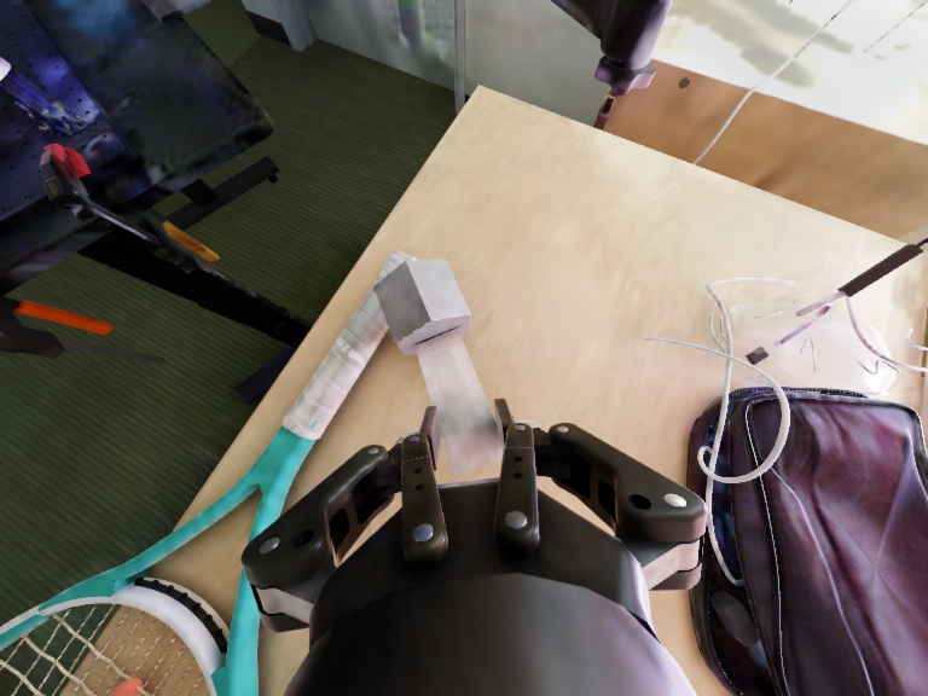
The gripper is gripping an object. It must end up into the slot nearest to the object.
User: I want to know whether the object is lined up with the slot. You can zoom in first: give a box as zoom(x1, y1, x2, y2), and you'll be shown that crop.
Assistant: zoom(320, 250, 560, 490)
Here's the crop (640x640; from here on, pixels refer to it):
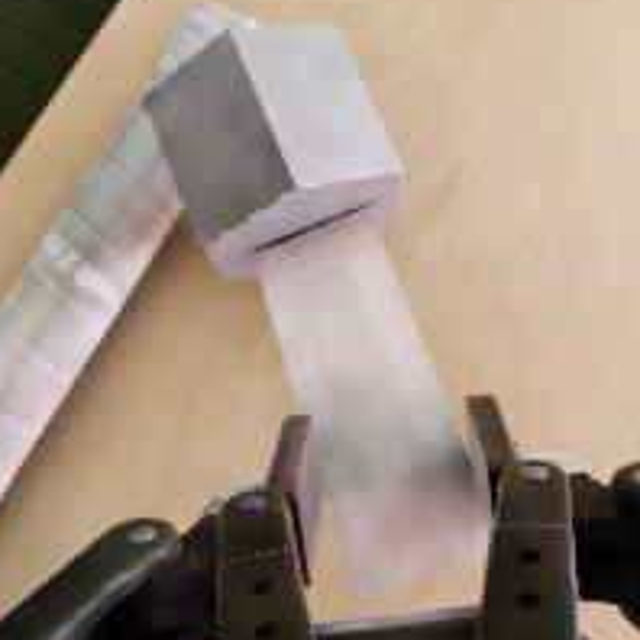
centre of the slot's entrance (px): (309,228)
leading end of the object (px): (312,236)
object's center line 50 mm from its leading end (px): (368,392)
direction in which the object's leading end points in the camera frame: [-0.33, -0.82, 0.47]
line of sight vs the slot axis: 72°
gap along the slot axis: 2.5 mm
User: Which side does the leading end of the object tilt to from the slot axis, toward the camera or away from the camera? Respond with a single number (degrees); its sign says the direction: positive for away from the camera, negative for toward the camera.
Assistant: +15
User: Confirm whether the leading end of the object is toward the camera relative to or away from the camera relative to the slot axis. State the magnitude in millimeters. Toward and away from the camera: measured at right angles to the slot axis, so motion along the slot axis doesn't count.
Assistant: Can't tell exactly from this view: probably between 4.0 mm toward and 10.0 mm away. A closer look or another angle would help.
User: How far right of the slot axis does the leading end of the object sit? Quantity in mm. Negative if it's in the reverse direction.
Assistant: -0.1
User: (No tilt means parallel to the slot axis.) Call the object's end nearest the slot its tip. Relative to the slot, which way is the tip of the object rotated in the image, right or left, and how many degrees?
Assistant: Right, 3 degrees
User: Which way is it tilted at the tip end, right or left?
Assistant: right
